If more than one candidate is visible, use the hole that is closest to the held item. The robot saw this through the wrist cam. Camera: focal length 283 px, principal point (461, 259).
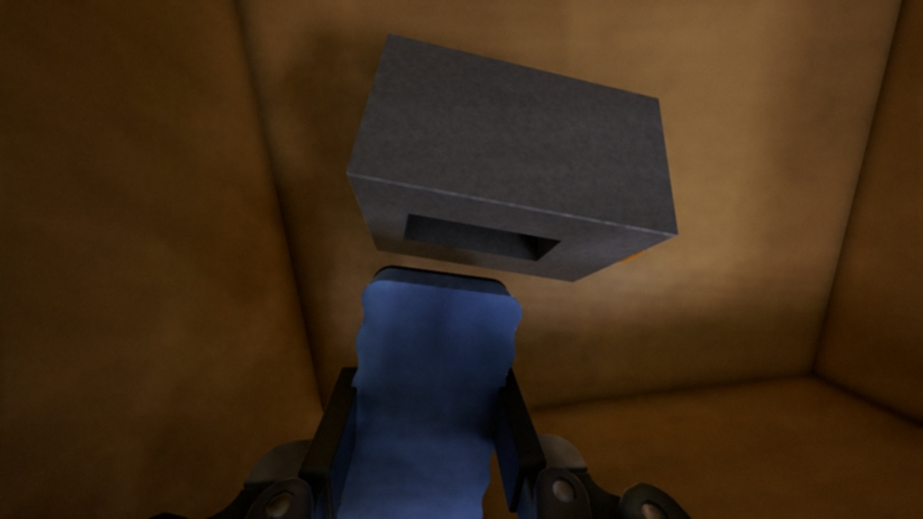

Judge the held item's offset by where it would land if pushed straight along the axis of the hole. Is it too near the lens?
No
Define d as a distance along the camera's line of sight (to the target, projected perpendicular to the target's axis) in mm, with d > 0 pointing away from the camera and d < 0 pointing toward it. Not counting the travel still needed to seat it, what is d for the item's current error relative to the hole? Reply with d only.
2.4
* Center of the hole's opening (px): (477, 239)
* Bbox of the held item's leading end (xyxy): [372, 263, 518, 295]
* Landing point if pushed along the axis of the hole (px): (451, 239)
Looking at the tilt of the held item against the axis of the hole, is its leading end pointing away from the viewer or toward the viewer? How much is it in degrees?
Toward, 28°
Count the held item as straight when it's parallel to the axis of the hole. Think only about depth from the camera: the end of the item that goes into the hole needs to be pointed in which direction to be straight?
Away from the camera
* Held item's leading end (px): (446, 278)
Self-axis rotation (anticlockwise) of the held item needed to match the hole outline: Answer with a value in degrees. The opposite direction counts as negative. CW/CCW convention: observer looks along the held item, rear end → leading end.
+1
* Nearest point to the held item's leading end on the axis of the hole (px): (473, 279)
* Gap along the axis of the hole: 14.8 mm
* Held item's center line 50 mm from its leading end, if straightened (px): (422, 443)
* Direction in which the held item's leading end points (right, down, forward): [0.16, -0.98, -0.15]
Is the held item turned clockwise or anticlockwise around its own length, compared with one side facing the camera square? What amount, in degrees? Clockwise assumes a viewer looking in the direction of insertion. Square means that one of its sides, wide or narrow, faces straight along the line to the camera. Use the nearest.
Clockwise, 5°
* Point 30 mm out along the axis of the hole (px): (468, 324)
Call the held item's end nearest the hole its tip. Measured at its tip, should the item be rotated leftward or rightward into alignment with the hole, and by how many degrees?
Leftward, 2°
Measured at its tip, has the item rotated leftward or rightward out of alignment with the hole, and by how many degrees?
Rightward, 2°
